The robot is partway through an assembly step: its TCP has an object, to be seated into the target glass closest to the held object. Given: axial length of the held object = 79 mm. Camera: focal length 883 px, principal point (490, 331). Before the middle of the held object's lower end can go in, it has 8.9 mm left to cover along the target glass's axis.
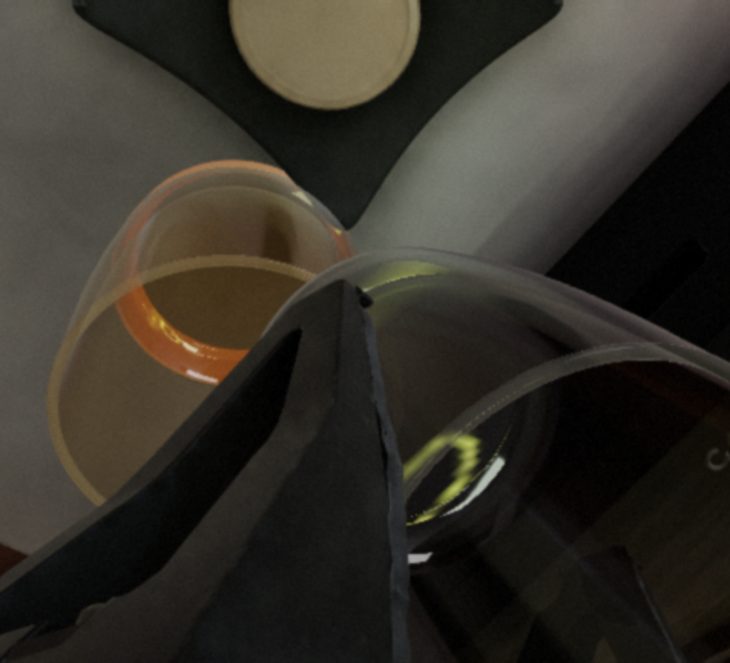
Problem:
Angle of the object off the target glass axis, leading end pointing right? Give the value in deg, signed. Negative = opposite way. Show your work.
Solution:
Leading end at (395, 394)
50 mm back along its center line: (502, 505)
If it were straight, that would be at (438, 559)
The difference has a component of 66.8 px right
At about 6.35 px/mm, that's 66.8 / 6.35 = 10.5 mm
Its rear end leans asin(10.5 / 50) = 12° that way, so its leading end points left
So: -12

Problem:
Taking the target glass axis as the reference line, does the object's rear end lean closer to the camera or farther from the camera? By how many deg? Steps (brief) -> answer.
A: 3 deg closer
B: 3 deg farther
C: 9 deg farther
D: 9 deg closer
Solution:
Leading end at (395, 394)
50 mm back along its center line: (502, 505)
If it were straight, that would be at (438, 559)
The difference has a component of 37.3 px closer to the camera
At about 4.99 px/mm, that's 37.3 / 4.99 = 7.5 mm
Its rear end leans asin(7.5 / 50) = 9° that way, so its leading end points farther from the camera
So: D

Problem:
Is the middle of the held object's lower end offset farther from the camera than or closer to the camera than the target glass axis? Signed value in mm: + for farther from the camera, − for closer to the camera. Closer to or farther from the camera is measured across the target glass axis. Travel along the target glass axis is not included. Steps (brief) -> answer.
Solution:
Leading end at (395, 394), target glass at (233, 416)
Gap along the axis ≈ 8.9 mm
Pushed straight in, it lands at (389, 372)
Its miss has a component of 25.5 px closer to the camera
Scale that way ≈ 4.06 px/mm
Offset = 25.5 / 4.06 = 6.3 mm
So: -6.3
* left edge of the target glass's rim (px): (59, 437)
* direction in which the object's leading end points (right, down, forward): [-0.43, -0.29, 0.86]
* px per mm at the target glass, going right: 5.0
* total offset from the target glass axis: 33.5 mm
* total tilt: 15 deg
